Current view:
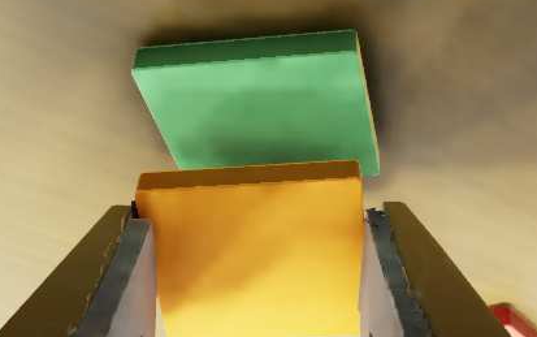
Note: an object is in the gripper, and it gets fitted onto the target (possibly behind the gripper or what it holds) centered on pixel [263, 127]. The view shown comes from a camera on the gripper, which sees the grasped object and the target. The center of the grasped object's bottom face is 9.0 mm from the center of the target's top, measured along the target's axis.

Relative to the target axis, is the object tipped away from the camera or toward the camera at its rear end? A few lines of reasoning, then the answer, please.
If it were straight, the object would be seen about 64° from end-on
It's seen about 47° from end-on
Its rear end leans 64 - 47 = 17° toward the camera, so its leading end points away from the camera
Answer: Toward

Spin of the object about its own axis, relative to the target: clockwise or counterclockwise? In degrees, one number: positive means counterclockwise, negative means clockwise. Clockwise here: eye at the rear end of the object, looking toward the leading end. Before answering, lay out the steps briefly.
Across its leading end, its midline runs from [155, 251] to [364, 239]
Matched to the target, that would run from [157, 257] to [364, 233]
So it's rolled about 5° clockwise
Answer: -5

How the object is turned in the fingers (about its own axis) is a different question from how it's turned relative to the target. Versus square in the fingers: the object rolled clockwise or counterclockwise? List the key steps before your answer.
Across its leading end, its midline runs from [155, 251] to [364, 239]
Square in the fingers, that would run from [154, 243] to [364, 248]
So it's rolled about 6° counterclockwise
Answer: Counterclockwise

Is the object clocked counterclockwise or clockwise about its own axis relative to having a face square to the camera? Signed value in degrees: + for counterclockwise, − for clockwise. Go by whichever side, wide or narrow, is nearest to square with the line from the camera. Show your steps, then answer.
Across its leading end, its midline runs from [155, 251] to [364, 239]
Square to the camera, that would run from [154, 240] to [364, 250]
So it's rolled about 8° counterclockwise
Answer: +8

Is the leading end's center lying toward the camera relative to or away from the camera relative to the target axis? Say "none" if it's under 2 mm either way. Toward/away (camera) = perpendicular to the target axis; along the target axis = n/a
Away

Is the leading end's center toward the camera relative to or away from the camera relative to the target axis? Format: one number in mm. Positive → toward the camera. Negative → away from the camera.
-11.1

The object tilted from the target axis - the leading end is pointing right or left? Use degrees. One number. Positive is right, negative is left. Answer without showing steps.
0
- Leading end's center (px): [259, 245]
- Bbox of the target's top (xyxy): [128, 51, 381, 187]
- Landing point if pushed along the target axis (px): [263, 176]
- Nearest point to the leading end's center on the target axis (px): [258, 198]
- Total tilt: 18°
